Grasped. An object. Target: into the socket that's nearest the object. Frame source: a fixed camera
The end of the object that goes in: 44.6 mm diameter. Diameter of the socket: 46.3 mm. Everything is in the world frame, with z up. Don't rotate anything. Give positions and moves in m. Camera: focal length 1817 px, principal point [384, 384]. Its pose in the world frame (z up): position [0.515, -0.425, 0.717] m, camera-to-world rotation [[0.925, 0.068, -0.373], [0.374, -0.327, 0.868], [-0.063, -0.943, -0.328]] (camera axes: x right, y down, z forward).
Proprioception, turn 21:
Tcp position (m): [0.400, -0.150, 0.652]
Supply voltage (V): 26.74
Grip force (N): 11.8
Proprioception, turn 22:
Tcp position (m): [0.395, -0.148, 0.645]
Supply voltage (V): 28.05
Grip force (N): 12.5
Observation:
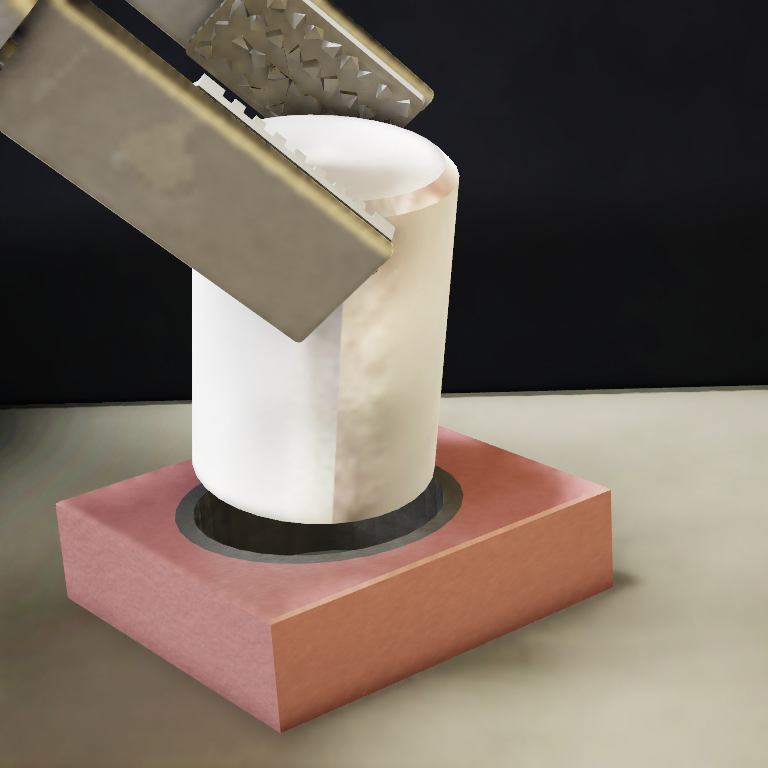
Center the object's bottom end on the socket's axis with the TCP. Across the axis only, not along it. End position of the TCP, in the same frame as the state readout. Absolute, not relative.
[0.396, -0.149, 0.645]
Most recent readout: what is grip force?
12.5 N
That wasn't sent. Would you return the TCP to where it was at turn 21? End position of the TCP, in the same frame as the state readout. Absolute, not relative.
[0.400, -0.150, 0.652]
